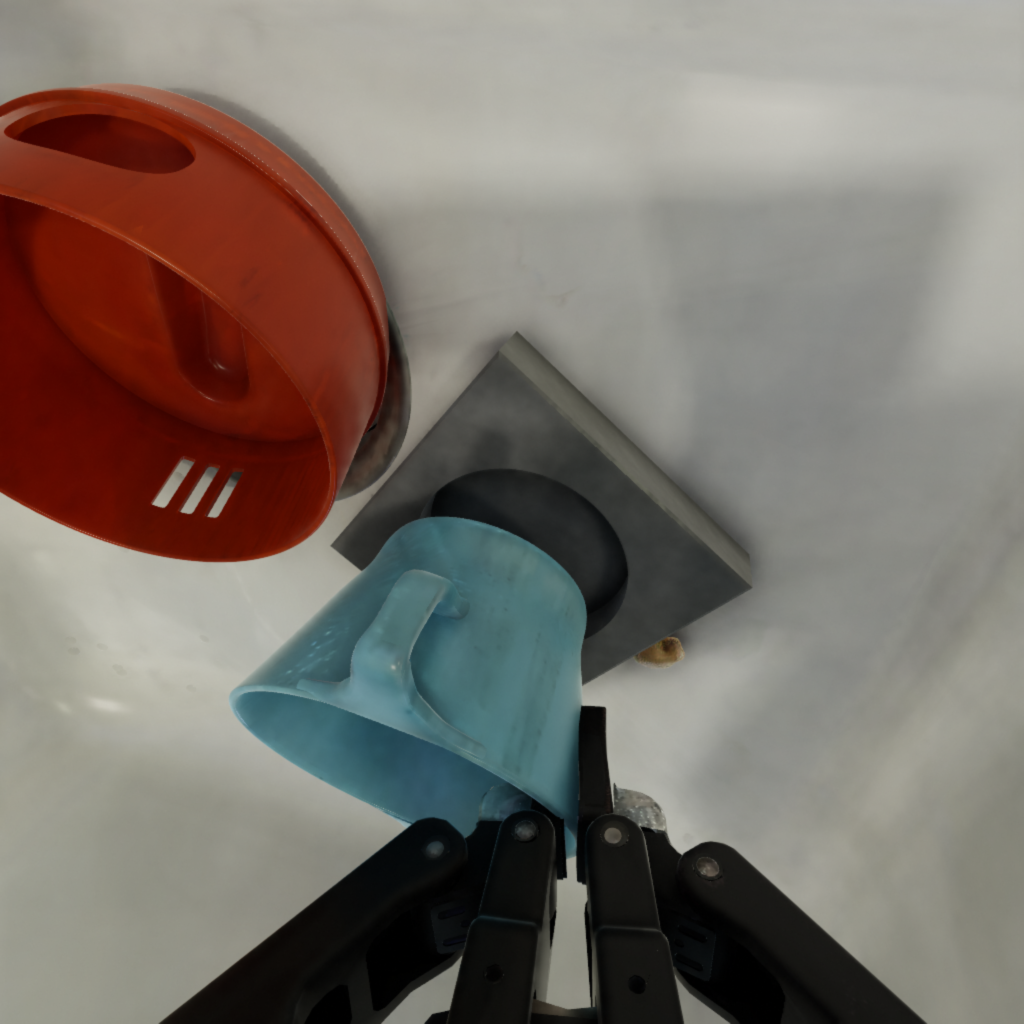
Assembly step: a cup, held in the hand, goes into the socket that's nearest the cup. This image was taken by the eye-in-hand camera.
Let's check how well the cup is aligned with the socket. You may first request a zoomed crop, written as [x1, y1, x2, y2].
[380, 350, 830, 800]
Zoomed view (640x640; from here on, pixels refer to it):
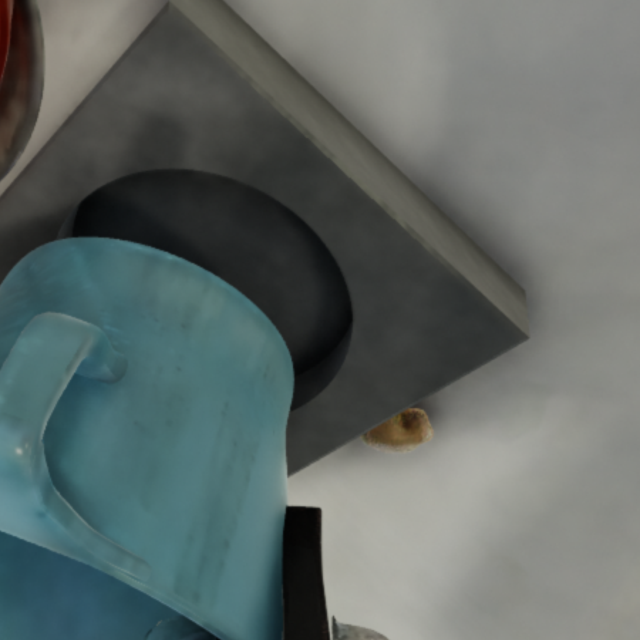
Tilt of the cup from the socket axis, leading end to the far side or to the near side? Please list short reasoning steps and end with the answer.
Leading end at (152, 330)
50 mm back along its center line: (63, 536)
If it were straight, that would be at (71, 498)
The difference has a component of 48.2 px to the far side
At about 3.18 px/mm, that's 48.2 / 3.18 = 15.2 mm
Its tail end leans asin(15.2 / 50) = 18° that way, so its leading end points to the near side
Final answer: near side
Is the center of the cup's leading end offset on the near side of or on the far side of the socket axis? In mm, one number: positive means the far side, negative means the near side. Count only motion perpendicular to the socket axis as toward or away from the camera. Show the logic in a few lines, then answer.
Leading end at (152, 330), socket at (195, 307)
Gap along the axis ≈ 9.1 mm
Pushed straight in, it lands at (163, 306)
Its miss has a component of 12.5 px to the far side
Scale that way ≈ 3.22 px/mm
Offset = 12.5 / 3.22 = 3.9 mm
Final answer: 3.9
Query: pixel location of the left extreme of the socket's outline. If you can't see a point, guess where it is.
(54, 242)
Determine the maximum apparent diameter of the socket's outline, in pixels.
313
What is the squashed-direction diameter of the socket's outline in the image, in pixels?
240
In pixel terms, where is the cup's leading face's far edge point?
(126, 388)
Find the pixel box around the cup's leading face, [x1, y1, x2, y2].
[19, 231, 293, 409]
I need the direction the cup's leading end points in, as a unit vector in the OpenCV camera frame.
[0.32, -0.73, 0.60]
